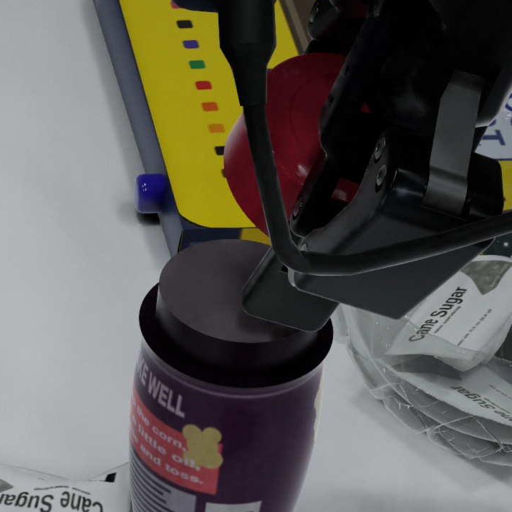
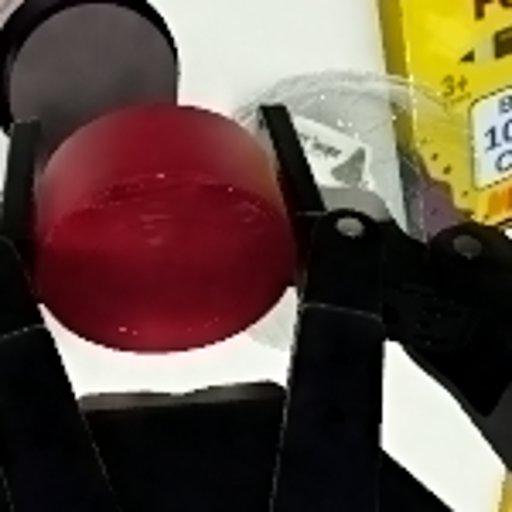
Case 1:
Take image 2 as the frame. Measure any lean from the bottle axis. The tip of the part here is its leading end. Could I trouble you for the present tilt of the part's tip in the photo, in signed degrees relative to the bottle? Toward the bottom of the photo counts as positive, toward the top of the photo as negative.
-17°
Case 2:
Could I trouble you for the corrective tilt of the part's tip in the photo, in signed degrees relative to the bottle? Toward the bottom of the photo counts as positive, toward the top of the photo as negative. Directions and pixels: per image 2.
+17°
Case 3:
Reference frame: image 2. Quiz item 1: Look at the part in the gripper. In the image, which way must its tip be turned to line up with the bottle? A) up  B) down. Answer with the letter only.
B
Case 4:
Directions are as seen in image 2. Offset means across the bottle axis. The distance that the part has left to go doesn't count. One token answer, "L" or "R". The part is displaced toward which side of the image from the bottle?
R
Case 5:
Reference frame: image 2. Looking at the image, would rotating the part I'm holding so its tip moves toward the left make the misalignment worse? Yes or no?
No
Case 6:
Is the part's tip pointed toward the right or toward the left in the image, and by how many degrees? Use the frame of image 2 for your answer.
Toward the right, 12°
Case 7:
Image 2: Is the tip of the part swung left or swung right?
It's swung right.
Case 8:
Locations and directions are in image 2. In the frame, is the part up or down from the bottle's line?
It's down from the line in the frame.
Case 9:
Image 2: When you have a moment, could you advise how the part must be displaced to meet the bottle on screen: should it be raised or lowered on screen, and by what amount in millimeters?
Raised, 14.7 mm
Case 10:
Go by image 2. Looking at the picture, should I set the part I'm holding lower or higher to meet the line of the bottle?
higher
